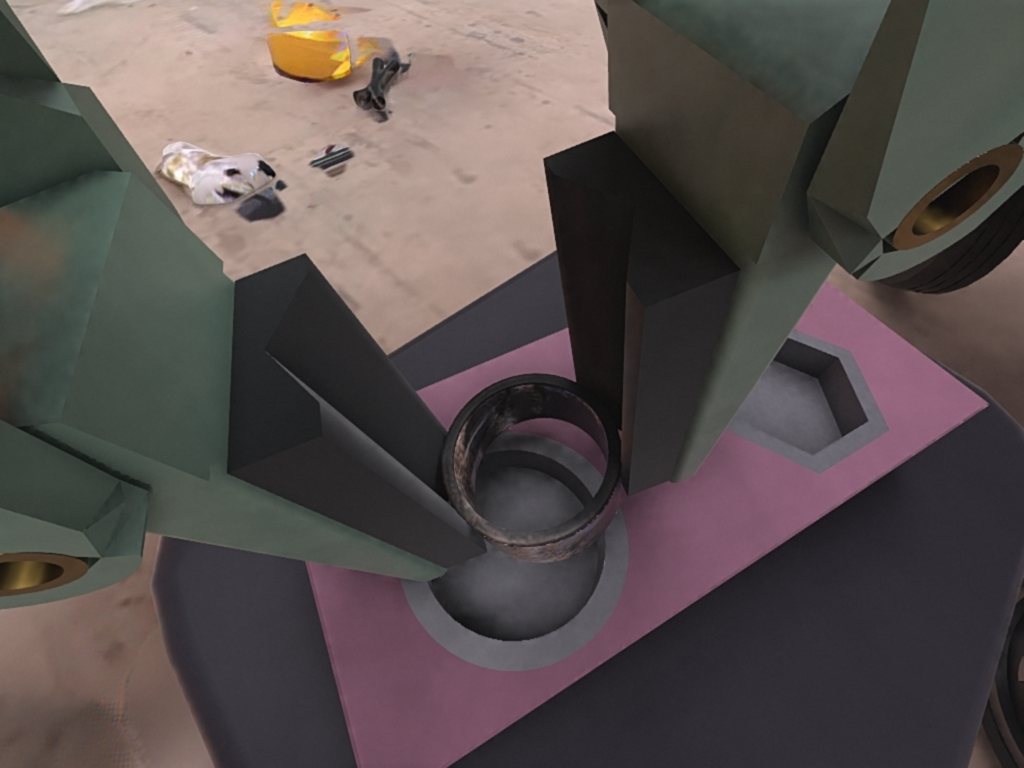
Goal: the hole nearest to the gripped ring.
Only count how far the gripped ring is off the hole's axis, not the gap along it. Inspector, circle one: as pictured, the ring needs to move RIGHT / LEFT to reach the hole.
Left

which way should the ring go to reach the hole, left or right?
left

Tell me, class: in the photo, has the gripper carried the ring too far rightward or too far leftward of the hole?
It has carried it too far rightward.

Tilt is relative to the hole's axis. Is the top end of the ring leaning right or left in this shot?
Left.

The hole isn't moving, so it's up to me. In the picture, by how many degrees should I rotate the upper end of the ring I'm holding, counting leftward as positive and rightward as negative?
-11°

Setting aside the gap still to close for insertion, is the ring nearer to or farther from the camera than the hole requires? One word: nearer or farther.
farther

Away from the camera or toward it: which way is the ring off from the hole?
away

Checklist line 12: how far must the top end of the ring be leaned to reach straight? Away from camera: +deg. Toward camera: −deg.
4°

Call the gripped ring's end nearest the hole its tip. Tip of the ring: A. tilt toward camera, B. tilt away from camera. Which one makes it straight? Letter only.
A
